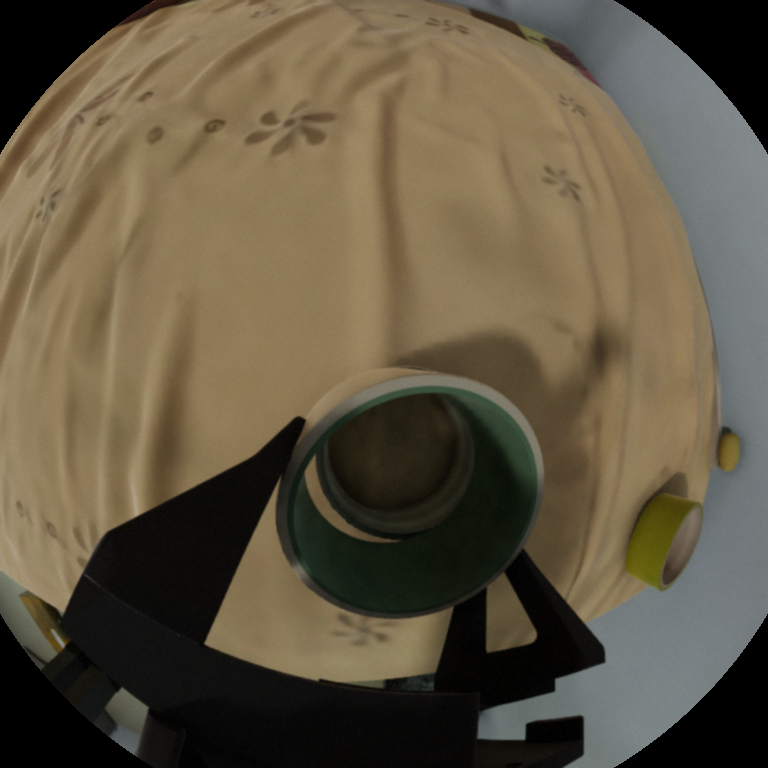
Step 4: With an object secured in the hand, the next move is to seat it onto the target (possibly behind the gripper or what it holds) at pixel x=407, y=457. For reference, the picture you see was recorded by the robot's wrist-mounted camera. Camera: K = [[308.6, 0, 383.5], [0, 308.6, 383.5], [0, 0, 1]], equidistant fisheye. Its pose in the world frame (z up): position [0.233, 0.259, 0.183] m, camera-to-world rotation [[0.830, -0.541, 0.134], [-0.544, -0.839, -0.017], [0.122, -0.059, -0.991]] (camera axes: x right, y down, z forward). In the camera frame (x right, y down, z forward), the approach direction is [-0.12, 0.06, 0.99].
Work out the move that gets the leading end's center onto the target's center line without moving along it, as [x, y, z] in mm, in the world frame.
[8.0, -1.4, 0.0]
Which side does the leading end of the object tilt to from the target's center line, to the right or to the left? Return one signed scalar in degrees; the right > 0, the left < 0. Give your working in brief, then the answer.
Leading end at (394, 468)
30 mm back along its center line: (412, 498)
If it were straight, that would be at (407, 487)
The difference has a component of 4.8 px to the right
At about 2.89 px/mm, that's 4.8 / 2.89 = 1.7 mm
Its rear end leans asin(1.7 / 30) = 3° that way, so its leading end points to the left
Answer: -3
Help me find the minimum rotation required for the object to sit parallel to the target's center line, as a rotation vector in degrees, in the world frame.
[-9, 2, 0]
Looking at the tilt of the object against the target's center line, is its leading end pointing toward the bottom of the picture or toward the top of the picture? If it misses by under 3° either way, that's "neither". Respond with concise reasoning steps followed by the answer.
Leading end at (394, 468)
30 mm back along its center line: (412, 498)
If it were straight, that would be at (407, 487)
The difference has a component of 11.7 px toward the bottom of the picture
At about 2.77 px/mm, that's 11.7 / 2.77 = 4.2 mm
Its rear end leans asin(4.2 / 30) = 8° that way, so its leading end points toward the top of the picture
Answer: Up
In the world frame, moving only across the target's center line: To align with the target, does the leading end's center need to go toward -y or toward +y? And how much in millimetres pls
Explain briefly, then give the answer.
Move to the right ≈ 7.5 mm, along [0.84, -0.55, 0.00]
Move toward the bottom of the picture ≈ -3.2 mm, along [-0.55, -0.84, 0.00]
y: 7.5 × -0.55 + -3.2 × -0.84 = -1.4 mm
Answer: 1.4 mm -y
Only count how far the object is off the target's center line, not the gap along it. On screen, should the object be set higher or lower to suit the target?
higher
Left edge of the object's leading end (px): (292, 471)
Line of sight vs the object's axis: 24°
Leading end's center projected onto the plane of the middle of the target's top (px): (391, 464)
